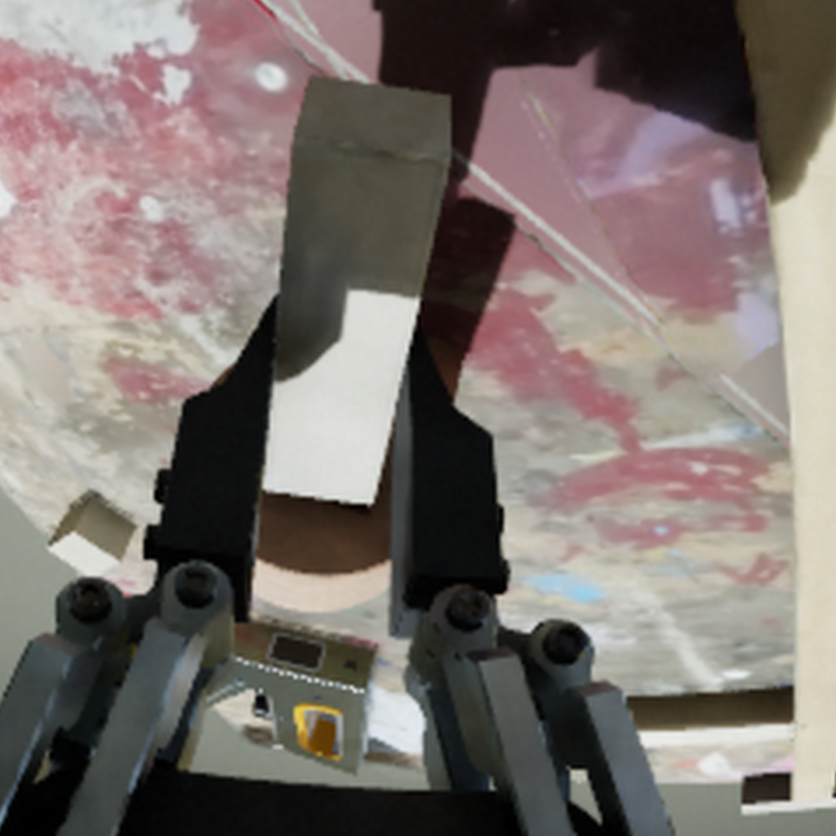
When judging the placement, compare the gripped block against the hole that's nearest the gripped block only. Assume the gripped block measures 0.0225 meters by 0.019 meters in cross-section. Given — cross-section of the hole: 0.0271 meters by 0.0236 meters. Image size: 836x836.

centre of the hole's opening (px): (322, 449)
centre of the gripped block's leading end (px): (322, 461)
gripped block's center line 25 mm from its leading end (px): (334, 382)
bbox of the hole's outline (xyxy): [245, 385, 396, 516]
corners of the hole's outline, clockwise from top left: (278, 385), (396, 419), (369, 516), (245, 479)
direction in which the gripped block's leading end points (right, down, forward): [-0.15, 0.79, 0.59]
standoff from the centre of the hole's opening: 4.1 mm
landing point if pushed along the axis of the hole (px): (321, 468)
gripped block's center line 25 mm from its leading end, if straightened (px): (330, 413)
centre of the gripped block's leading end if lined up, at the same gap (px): (323, 442)
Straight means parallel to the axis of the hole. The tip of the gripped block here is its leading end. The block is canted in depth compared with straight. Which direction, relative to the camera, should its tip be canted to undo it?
Away from the camera
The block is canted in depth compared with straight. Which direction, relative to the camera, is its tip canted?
Toward the camera
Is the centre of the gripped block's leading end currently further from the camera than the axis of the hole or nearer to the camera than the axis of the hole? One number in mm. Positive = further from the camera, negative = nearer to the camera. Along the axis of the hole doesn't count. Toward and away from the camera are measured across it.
-4.5
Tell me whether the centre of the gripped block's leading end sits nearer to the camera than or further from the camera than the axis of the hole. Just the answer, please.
nearer
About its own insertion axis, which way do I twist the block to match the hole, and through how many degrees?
Clockwise, through 9 degrees.
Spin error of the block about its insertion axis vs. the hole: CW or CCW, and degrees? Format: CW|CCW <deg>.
CCW 9
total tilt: 16°
